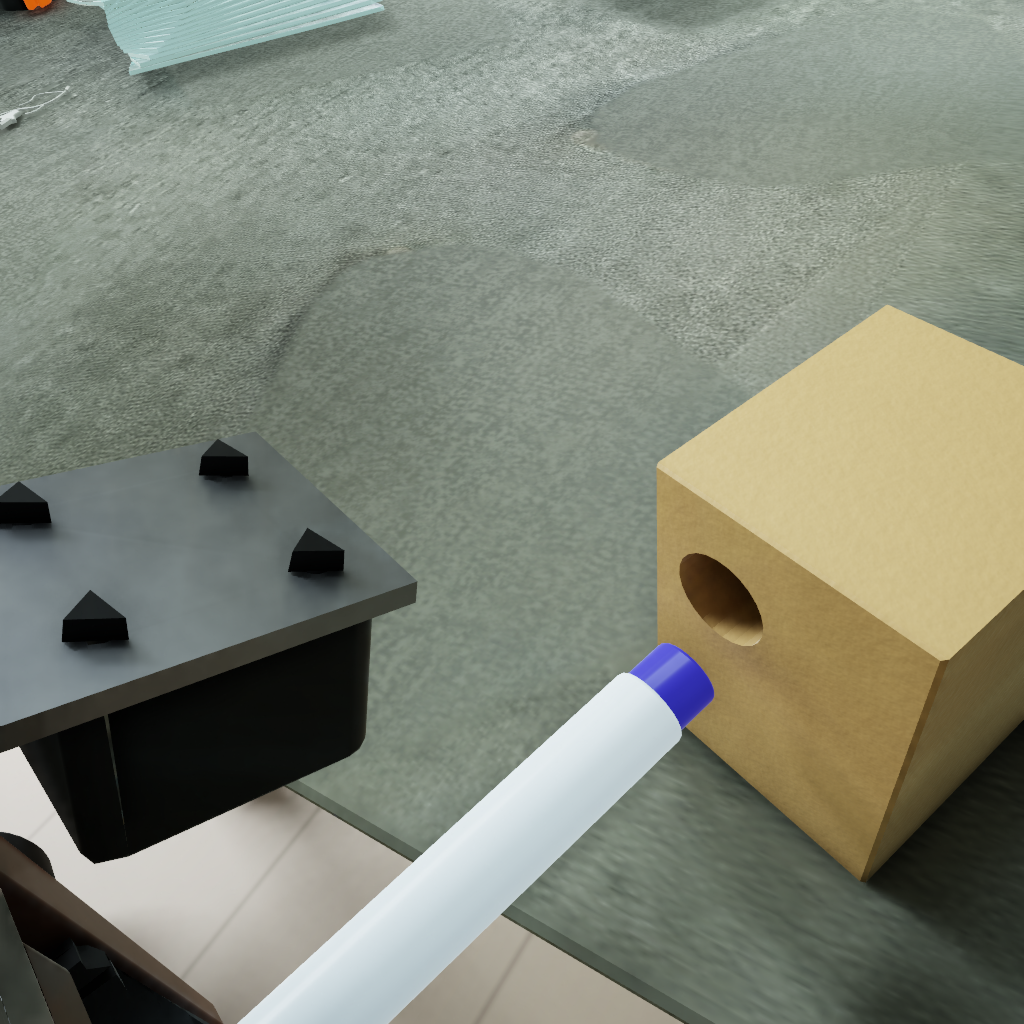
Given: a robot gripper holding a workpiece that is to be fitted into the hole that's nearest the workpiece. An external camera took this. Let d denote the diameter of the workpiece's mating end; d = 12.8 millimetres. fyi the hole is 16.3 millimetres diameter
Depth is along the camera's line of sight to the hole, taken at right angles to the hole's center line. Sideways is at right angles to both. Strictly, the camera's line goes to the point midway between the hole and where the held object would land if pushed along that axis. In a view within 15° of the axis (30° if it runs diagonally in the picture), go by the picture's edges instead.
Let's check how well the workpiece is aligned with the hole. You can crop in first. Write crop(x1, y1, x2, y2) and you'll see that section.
crop(460, 500, 870, 910)
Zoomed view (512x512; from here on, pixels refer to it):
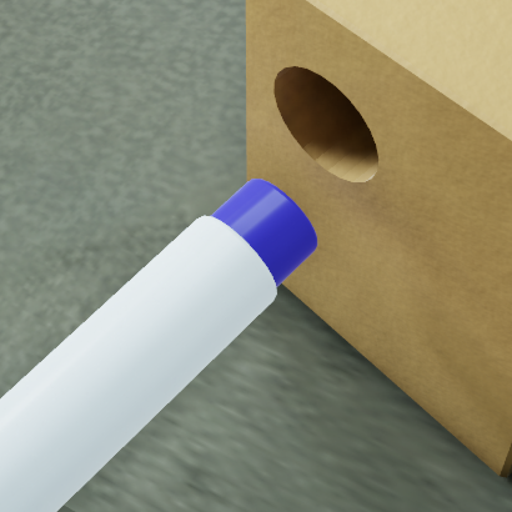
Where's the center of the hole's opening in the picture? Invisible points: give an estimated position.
(324, 124)
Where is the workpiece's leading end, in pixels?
(284, 212)
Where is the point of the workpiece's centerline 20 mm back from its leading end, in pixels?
(165, 324)
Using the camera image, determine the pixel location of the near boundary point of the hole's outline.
(351, 101)
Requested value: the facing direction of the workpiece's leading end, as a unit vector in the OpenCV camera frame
[0.74, -0.60, 0.30]
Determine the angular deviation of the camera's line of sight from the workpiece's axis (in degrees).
71°
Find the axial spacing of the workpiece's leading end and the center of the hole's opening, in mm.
7.8 mm
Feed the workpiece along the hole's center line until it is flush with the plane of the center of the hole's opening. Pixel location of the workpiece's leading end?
(329, 175)
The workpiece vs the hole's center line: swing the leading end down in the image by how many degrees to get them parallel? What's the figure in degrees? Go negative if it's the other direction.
4
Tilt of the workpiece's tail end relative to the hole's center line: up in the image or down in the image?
Down
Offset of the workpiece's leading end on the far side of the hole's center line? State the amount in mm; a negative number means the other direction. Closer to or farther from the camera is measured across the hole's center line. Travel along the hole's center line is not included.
7.3
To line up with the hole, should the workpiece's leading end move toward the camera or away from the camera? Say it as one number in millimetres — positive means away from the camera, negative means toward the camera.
-7.3
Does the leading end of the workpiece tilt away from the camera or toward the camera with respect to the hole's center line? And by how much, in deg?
Toward, 5°
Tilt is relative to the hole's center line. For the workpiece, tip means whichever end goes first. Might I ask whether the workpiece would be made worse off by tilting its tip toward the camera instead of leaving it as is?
Yes
